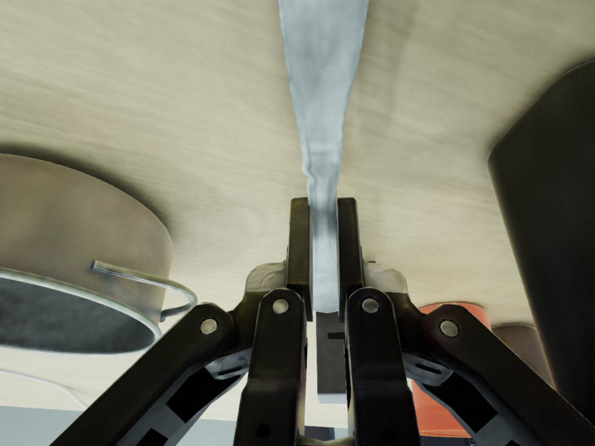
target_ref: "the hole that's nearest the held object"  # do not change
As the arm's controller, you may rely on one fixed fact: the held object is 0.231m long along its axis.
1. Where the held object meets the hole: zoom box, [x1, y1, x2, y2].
[270, 230, 390, 350]
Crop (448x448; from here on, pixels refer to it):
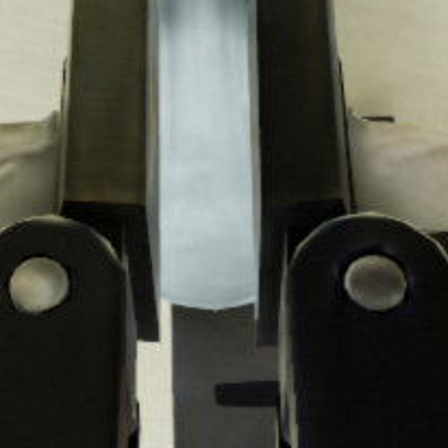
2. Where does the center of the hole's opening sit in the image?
[286, 393]
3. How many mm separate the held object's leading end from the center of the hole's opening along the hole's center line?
10.7 mm
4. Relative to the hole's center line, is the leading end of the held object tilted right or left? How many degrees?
0 degrees
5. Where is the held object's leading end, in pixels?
[213, 301]
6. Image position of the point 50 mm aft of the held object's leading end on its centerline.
[208, 125]
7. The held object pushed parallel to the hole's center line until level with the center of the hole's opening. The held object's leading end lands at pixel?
[215, 326]
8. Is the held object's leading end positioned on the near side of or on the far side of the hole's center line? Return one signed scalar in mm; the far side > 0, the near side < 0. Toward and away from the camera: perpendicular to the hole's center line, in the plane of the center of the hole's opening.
+9.8
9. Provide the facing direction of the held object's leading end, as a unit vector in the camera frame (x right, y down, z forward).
[0.08, 0.60, 0.80]
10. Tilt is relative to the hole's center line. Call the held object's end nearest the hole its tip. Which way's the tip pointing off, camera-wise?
Toward the camera.
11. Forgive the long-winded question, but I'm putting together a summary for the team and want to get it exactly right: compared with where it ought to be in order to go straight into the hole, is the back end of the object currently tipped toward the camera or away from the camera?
Away
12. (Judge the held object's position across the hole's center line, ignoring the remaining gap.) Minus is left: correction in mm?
10.5 mm
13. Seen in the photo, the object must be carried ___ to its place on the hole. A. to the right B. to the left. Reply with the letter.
A
